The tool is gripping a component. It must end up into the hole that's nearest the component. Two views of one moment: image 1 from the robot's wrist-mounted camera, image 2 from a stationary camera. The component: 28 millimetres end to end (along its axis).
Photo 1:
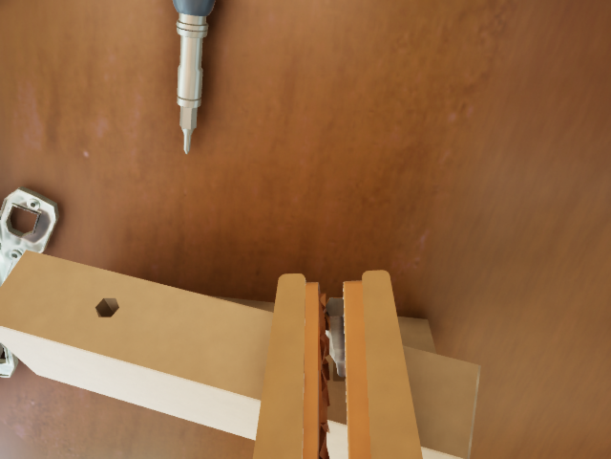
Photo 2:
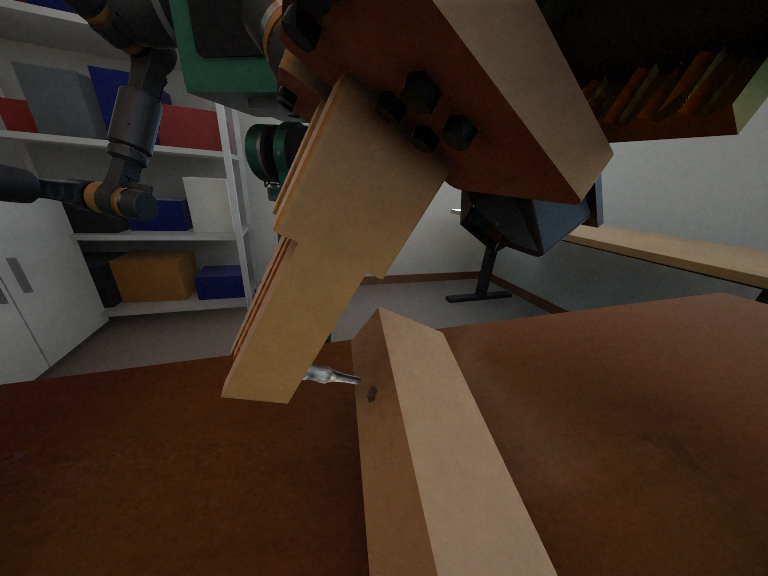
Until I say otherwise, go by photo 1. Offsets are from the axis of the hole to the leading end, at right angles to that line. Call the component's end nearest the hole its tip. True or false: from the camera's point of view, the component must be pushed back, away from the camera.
True
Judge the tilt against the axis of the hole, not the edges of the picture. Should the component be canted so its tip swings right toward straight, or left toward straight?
Left
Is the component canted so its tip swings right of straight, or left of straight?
Right
